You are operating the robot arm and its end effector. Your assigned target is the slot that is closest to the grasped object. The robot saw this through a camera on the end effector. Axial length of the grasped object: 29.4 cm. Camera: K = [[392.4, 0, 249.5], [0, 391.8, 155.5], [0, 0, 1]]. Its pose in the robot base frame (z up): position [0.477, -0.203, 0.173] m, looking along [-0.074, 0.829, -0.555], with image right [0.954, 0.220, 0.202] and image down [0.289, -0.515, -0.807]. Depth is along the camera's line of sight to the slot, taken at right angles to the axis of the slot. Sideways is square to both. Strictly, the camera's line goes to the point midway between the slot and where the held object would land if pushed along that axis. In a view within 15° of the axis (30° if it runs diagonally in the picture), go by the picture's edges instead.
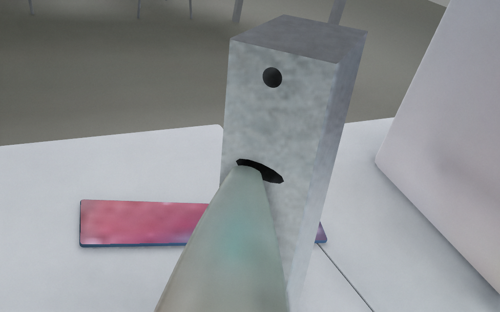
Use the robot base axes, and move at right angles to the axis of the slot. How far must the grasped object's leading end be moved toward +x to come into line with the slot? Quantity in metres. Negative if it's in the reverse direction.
0.002

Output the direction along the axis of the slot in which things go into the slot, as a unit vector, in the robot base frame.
[0.21, 0.98, 0.00]

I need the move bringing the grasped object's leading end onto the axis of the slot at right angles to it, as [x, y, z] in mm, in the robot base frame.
[2.2, -0.5, -1.9]

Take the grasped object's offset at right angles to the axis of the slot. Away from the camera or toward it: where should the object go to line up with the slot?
Away from it

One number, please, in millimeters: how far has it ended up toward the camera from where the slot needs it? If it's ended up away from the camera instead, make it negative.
+1 mm

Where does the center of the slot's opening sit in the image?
[259, 171]

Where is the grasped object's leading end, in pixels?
[246, 168]

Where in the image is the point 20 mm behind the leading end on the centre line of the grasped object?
[238, 223]

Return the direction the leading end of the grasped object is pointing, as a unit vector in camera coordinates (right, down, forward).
[0.08, -0.51, 0.85]

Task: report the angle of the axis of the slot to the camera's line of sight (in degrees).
38

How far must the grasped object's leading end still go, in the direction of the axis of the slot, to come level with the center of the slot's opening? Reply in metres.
0.004 m

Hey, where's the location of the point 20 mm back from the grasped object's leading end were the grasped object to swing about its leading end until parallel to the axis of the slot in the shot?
[204, 215]

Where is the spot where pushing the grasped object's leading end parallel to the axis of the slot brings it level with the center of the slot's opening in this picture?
[253, 161]
